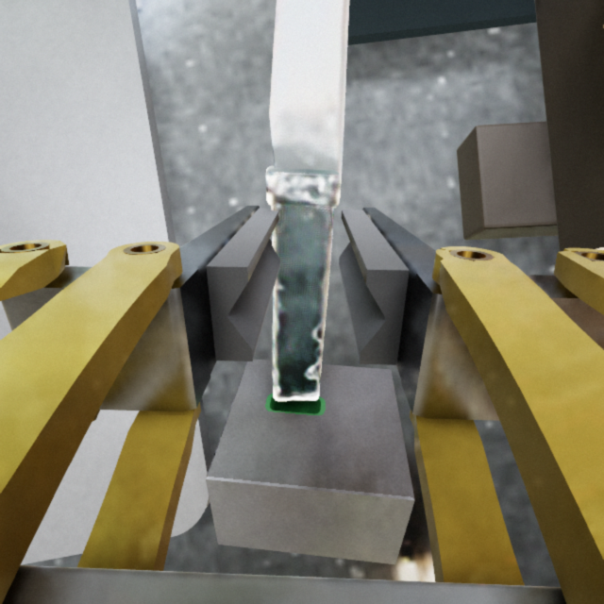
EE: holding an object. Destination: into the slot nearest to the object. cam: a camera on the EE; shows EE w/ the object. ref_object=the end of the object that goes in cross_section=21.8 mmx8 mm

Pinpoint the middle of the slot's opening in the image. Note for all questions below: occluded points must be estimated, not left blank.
(295, 403)
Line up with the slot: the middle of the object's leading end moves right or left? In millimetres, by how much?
0 mm
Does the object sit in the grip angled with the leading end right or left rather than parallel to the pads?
Left
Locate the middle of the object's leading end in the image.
(296, 397)
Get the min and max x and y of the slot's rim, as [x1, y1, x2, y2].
[270, 394, 320, 413]
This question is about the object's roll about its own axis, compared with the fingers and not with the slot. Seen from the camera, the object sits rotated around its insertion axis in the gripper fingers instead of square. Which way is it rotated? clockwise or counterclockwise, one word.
counterclockwise
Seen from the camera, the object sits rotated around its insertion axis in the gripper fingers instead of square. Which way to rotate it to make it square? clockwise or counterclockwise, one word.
clockwise
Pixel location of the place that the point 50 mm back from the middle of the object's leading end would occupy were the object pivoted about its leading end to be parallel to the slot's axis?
(297, 306)
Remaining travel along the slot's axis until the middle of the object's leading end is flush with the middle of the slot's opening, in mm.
2 mm
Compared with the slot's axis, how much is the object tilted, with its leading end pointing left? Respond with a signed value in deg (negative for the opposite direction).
1
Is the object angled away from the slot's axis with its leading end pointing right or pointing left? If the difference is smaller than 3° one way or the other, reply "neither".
neither
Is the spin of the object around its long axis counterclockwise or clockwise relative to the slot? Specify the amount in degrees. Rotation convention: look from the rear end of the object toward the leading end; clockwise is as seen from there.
Counterclockwise, 8°
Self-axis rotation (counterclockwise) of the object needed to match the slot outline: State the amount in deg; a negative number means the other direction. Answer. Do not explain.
-8
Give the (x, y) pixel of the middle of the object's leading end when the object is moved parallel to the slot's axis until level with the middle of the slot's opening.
(296, 400)
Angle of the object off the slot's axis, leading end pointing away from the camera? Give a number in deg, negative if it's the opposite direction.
-1
